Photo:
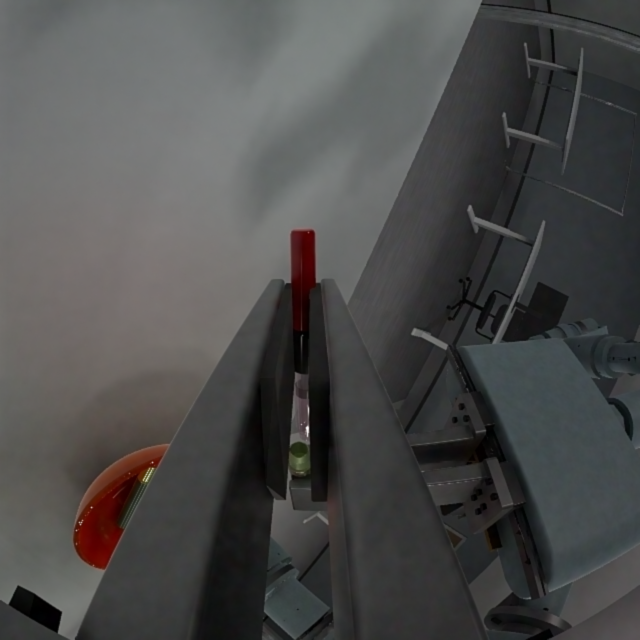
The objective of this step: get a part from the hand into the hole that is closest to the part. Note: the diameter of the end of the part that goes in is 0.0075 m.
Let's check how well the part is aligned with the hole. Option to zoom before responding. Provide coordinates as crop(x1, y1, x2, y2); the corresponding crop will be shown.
crop(220, 390, 380, 550)
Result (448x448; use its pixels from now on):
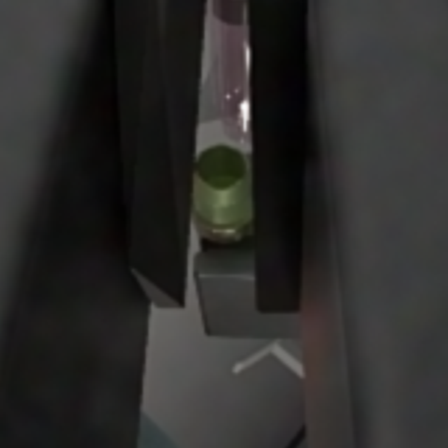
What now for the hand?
Tilt the part's back end 12° closer to the camera, pivoting on its leading end. Move the part 0.34 cm left and 0.40 cm farther from the camera. Then push it straight in.
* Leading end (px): (243, 127)
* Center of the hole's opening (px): (221, 166)
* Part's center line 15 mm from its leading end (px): (241, 38)
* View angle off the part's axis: 44°
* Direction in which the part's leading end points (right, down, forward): [0.00, 0.90, 0.43]
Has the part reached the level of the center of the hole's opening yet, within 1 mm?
No
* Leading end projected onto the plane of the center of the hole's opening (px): (246, 189)
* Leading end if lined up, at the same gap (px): (216, 103)
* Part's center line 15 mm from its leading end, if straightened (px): (241, 57)
